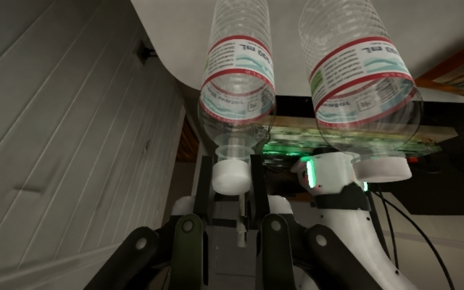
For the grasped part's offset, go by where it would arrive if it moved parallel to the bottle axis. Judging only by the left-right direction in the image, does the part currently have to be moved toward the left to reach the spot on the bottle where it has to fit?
No

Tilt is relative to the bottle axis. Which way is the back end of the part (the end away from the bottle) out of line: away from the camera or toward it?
Toward it

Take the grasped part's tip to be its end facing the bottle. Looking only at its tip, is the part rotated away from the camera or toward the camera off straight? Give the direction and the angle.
Away from the camera, 21°

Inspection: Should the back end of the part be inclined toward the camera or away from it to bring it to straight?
The back end should be inclined 21° away from the camera.

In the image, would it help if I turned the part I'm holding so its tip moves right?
Yes
